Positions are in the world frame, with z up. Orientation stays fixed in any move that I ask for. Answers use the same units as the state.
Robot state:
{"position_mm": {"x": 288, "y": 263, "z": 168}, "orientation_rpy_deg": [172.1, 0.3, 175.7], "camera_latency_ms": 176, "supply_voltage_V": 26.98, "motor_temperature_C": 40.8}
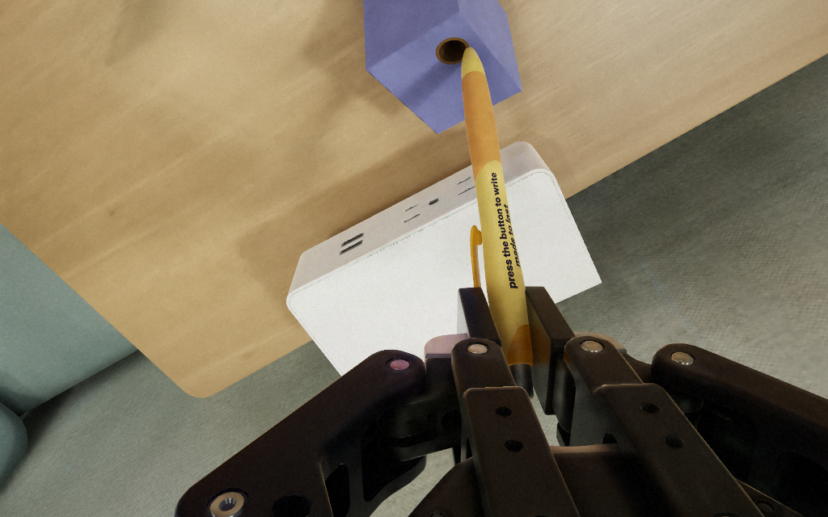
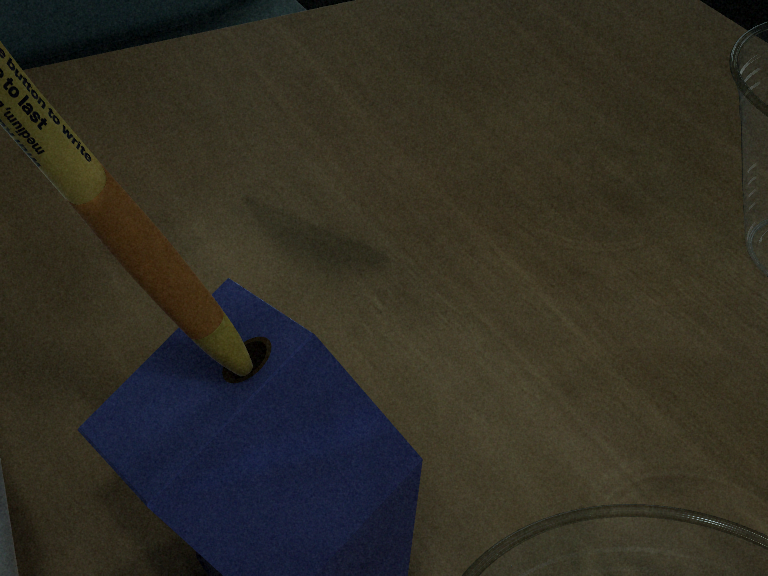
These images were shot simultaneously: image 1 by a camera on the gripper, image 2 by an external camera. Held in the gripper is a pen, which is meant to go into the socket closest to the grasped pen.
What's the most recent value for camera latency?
176 ms
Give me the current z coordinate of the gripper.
168
